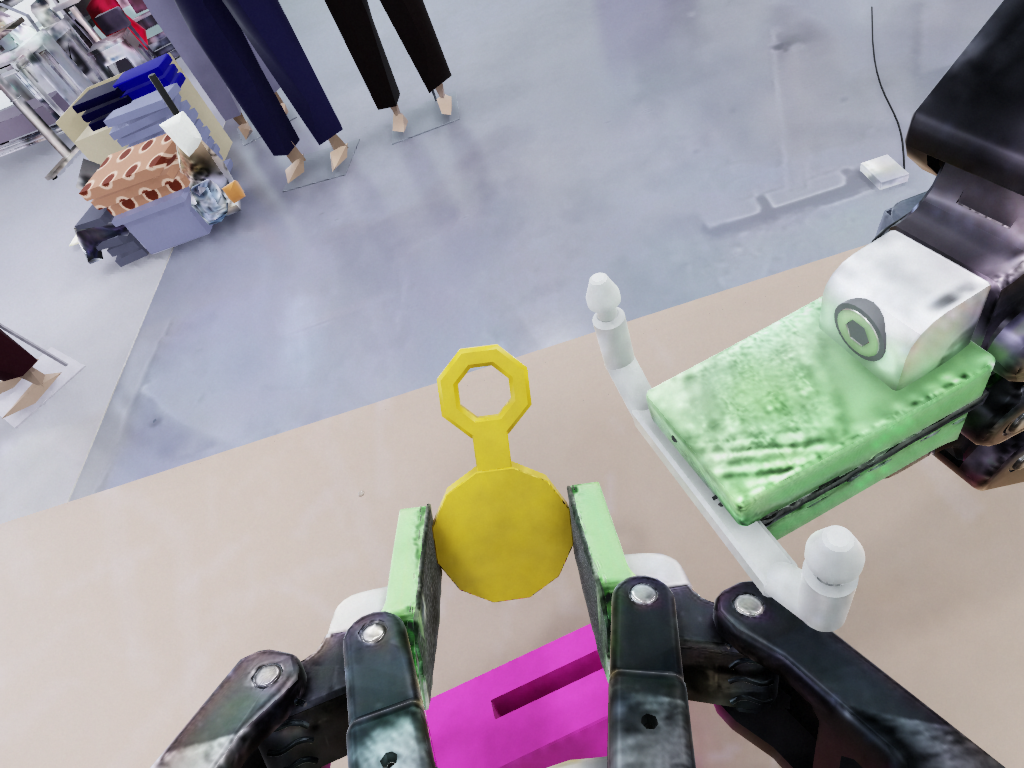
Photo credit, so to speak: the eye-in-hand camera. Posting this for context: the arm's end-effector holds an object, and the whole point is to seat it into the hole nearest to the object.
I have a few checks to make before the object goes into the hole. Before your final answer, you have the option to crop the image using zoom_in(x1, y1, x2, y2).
zoom_in(140, 228, 680, 768)
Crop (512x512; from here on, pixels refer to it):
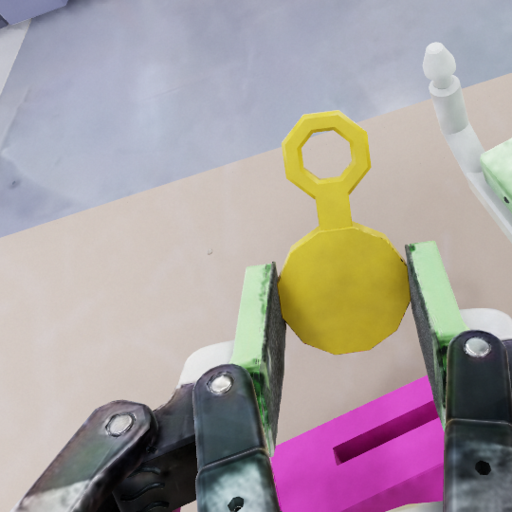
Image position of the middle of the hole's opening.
[389, 430]
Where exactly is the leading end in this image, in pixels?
[352, 347]
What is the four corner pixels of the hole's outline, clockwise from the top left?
[332, 447], [439, 397], [447, 413], [336, 466]
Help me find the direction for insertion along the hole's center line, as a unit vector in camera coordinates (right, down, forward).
[0.34, 0.86, 0.39]
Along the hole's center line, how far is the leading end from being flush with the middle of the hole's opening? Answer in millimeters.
34.5 mm
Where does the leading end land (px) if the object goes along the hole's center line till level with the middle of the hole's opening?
[390, 428]
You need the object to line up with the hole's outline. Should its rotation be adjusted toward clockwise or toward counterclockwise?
It should be adjusted toward counterclockwise.
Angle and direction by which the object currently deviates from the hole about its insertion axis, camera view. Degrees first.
6.5° clockwise
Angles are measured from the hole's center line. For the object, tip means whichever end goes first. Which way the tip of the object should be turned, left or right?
It should be turned to the right.
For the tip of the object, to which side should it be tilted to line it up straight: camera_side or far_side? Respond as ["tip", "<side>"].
["tip", "far_side"]
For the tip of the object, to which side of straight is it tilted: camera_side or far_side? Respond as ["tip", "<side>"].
["tip", "camera_side"]
